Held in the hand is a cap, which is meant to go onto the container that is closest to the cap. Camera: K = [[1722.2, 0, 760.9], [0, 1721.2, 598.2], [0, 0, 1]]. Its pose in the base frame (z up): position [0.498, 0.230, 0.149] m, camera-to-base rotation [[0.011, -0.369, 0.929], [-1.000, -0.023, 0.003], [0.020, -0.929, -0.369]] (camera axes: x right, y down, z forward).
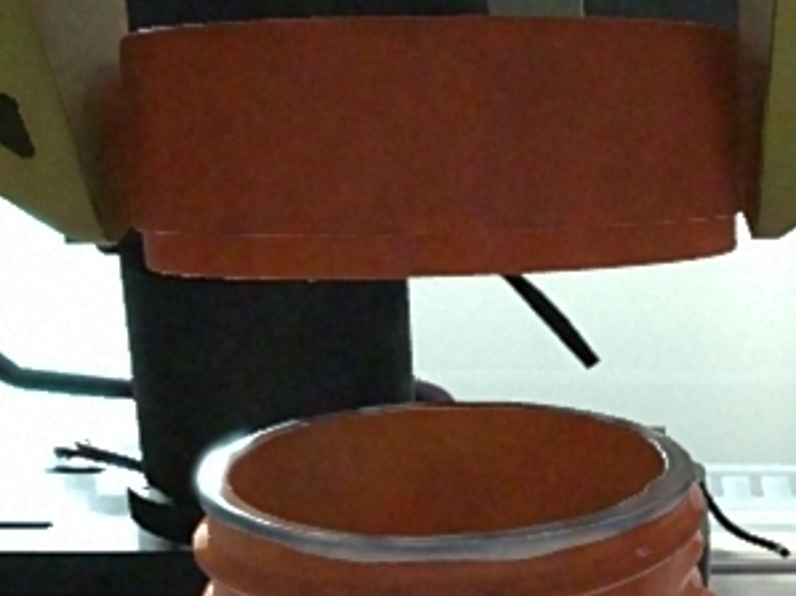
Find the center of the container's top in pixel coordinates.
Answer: x=451, y=462
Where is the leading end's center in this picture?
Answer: x=450, y=255
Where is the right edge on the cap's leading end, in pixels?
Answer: x=733, y=247
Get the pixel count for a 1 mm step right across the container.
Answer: 12.0
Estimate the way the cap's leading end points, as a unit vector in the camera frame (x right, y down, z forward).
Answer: [0.02, 0.97, 0.26]
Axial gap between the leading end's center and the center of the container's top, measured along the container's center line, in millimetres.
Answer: 15.6 mm
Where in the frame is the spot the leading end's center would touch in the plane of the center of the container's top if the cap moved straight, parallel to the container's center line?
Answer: x=458, y=429
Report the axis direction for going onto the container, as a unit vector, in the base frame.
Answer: [0.00, 0.00, -1.00]
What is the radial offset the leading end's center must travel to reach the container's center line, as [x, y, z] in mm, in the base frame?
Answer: [-10.0, -1.2, 0.0]
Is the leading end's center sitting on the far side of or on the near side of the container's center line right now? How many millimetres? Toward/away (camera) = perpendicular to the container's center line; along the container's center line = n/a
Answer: Far side, 10.0 mm
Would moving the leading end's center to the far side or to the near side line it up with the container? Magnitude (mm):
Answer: Near side, 10.0 mm
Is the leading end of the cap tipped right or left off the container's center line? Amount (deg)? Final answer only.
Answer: Right, 1°
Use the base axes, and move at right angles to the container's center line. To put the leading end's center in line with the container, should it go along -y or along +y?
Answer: -y
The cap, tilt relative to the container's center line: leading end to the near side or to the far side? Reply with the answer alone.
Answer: Near side
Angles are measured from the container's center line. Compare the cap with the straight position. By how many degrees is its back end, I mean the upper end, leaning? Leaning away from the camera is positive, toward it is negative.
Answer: +7°
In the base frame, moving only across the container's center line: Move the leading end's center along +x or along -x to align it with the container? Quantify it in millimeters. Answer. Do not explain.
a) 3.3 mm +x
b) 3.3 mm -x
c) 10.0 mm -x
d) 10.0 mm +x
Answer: c
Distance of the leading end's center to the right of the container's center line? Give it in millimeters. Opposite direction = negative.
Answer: 0.7
